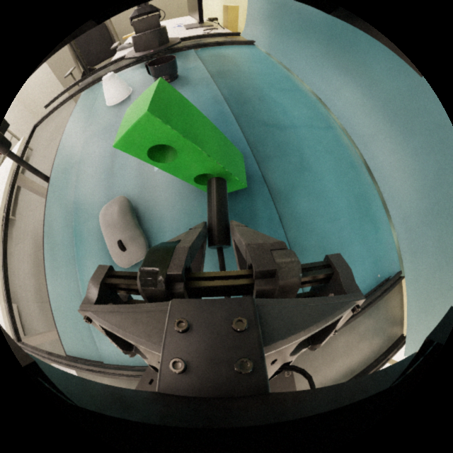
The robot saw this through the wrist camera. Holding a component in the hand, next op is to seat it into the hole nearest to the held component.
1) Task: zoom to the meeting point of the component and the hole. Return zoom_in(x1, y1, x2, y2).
zoom_in(160, 150, 260, 250)
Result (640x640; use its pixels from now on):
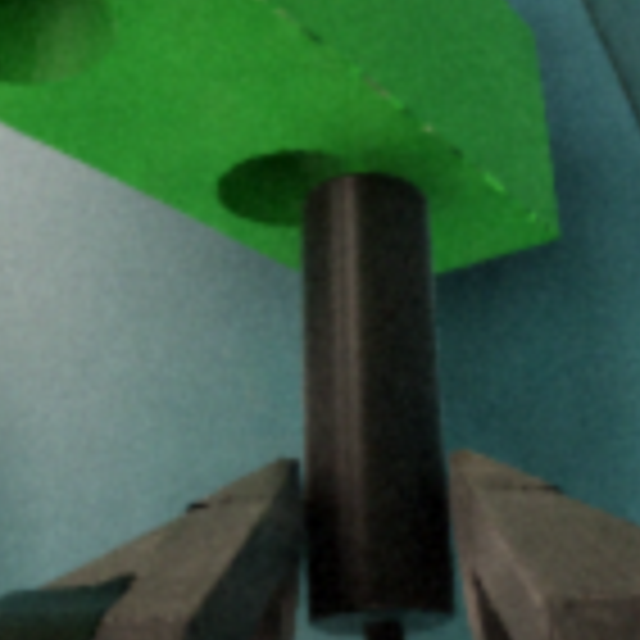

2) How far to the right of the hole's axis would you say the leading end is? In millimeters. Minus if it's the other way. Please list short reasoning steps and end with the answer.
Leading end at [364, 205], hole at [295, 190]
Gap along the axis ≈ 4.0 mm
Pushed straight in, it lands at [363, 185]
Its miss has a component of 67.9 px right
Scale that way ≈ 5.79 px/mm
Offset = 67.9 / 5.79 = 11.7 mm
=> +11.7

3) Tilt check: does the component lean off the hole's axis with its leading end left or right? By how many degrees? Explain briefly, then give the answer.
Leading end at [364, 205]
50 mm back along its center line: [375, 482]
If it were straight, that would be at [378, 490]
The difference has a component of 3.6 px left
At about 6.44 px/mm, that's 3.6 / 6.44 = 0.6 mm
Its rear end leans asin(0.6 / 50) = 1° that way, so its leading end points right
=> 1 degree right

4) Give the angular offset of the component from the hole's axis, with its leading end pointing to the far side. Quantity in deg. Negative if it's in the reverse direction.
+5

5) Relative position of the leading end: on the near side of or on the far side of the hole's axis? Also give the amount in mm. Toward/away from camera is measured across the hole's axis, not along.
0.9 mm to the near side

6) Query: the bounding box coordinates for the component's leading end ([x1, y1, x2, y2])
[300, 169, 428, 238]

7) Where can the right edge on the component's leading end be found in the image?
[428, 204]

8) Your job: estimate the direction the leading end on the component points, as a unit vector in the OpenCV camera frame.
[-0.06, -0.95, 0.31]

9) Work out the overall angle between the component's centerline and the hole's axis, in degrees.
5
